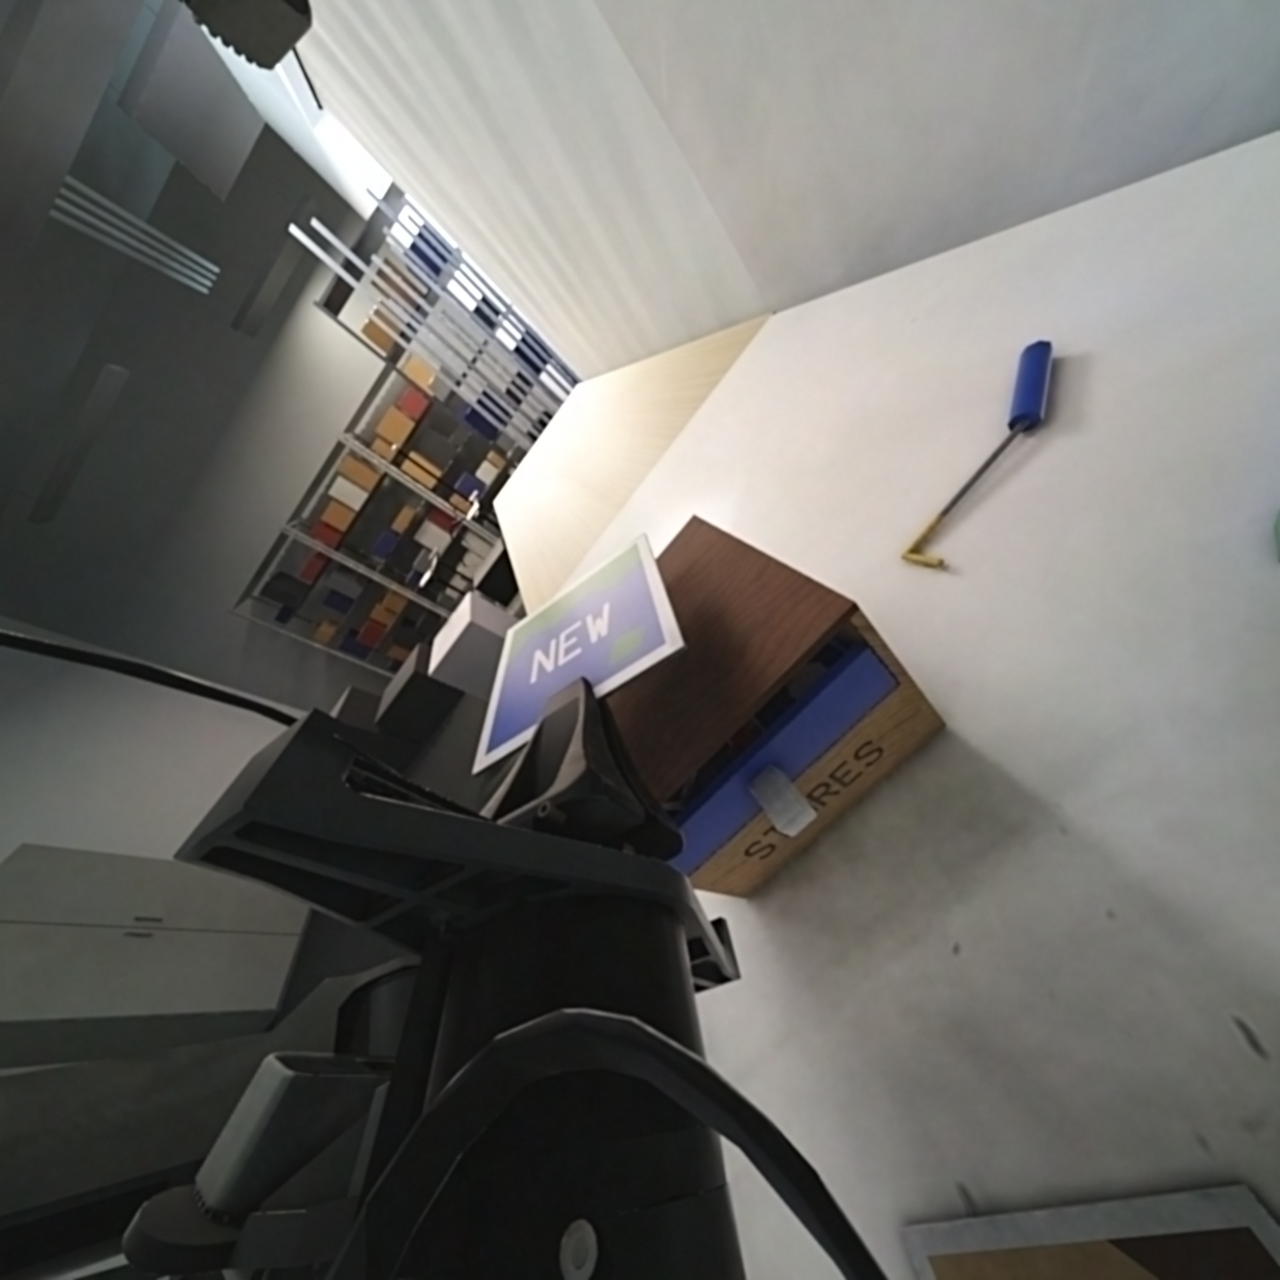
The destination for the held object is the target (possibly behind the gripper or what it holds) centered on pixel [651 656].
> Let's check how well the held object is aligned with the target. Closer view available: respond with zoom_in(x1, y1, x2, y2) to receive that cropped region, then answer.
zoom_in(320, 380, 1060, 1120)
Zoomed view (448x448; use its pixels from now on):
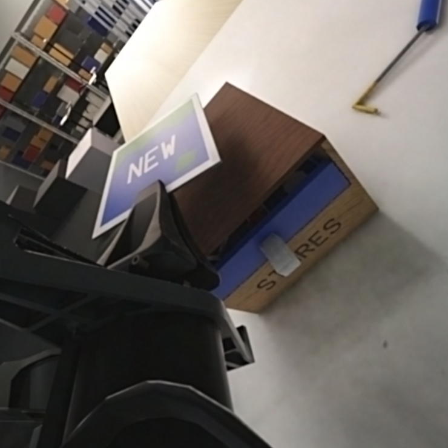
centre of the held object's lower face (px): (153, 156)
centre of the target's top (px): (200, 167)
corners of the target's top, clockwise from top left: (226, 80), (326, 134), (161, 296), (137, 184)
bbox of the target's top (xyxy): [137, 80, 326, 296]
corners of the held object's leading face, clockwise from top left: (115, 153), (198, 94), (222, 163), (95, 240)
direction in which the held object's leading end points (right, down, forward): [0.57, 0.62, 0.55]
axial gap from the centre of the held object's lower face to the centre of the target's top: 44.7 mm
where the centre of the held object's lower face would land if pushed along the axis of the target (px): (189, 177)
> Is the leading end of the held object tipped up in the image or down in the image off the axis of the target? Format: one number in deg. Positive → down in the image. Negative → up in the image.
10.9
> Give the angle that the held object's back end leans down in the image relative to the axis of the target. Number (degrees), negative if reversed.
-10.9
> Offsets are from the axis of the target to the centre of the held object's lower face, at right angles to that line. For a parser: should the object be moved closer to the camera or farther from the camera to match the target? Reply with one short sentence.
It should be moved closer to the camera.
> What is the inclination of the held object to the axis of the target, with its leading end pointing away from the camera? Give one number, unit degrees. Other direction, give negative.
0.9
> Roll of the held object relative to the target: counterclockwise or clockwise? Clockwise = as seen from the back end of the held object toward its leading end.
clockwise
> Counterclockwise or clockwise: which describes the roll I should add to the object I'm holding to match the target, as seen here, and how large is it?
Counterclockwise, 11.9°.
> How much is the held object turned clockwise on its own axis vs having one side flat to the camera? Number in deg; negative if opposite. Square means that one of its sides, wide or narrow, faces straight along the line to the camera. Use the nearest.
25.9
